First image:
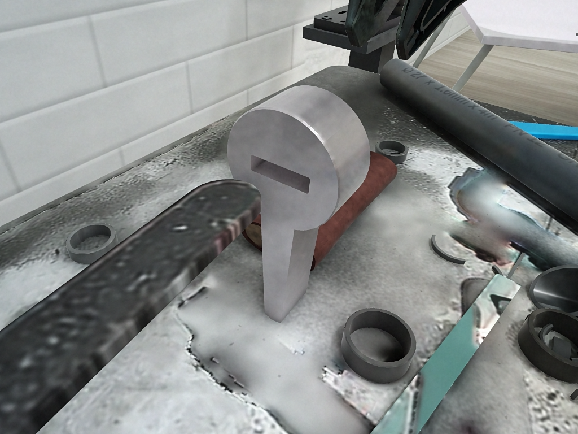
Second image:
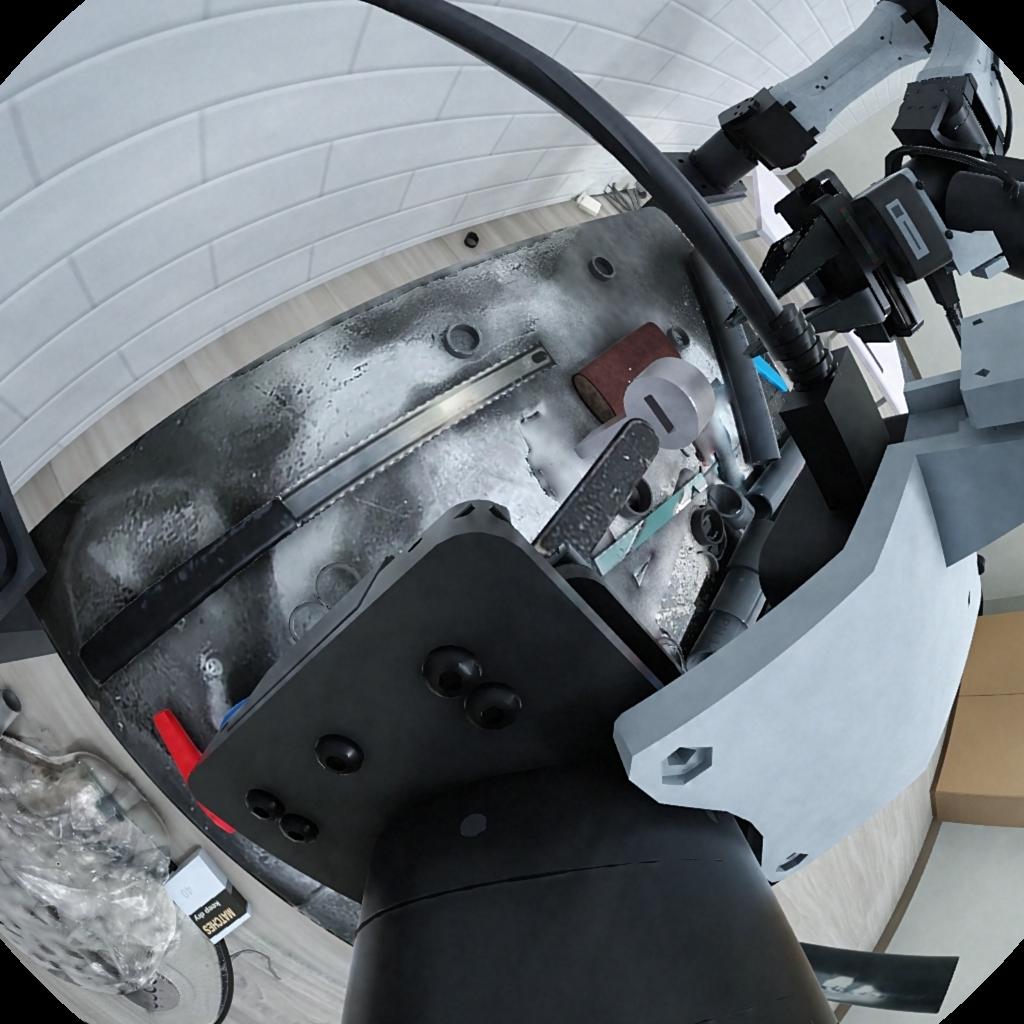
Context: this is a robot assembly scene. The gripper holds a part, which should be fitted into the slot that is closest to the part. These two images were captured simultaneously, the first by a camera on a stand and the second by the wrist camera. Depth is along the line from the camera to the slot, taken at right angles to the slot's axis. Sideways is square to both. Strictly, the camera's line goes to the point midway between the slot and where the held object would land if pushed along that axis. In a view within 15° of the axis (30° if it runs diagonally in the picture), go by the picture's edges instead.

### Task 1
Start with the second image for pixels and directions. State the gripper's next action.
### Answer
Tilt the part's tail end 5° left, pivoting on its leading end. Turn it 6° clockwise, as seen from its tail end. Move the part 4.1 mm to the far side. Then slide it straight in.

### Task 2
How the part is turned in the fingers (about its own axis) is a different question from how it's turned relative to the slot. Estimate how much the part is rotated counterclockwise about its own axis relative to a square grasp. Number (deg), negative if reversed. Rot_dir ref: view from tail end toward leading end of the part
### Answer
7
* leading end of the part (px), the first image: (244, 186)
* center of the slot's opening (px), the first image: (279, 173)
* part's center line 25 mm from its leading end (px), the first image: (186, 234)
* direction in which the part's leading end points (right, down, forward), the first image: [0.47, -0.51, 0.72]
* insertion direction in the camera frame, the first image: [0.54, -0.51, 0.67]
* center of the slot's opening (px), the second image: (660, 414)
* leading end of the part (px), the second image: (649, 426)
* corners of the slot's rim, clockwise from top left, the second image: (643, 398), (651, 393), (676, 430), (668, 434)
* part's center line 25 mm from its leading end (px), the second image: (625, 460)
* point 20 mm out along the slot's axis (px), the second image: (640, 435)
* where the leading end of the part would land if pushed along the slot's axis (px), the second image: (664, 409)
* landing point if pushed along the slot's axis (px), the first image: (276, 161)

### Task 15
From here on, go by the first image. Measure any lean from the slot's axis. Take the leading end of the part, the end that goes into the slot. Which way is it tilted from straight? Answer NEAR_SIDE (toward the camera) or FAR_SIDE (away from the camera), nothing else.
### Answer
FAR_SIDE

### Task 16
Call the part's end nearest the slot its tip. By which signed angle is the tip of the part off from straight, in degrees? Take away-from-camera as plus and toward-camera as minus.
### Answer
+4°

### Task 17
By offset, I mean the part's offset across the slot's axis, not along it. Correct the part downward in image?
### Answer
Yes

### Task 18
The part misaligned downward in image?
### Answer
No
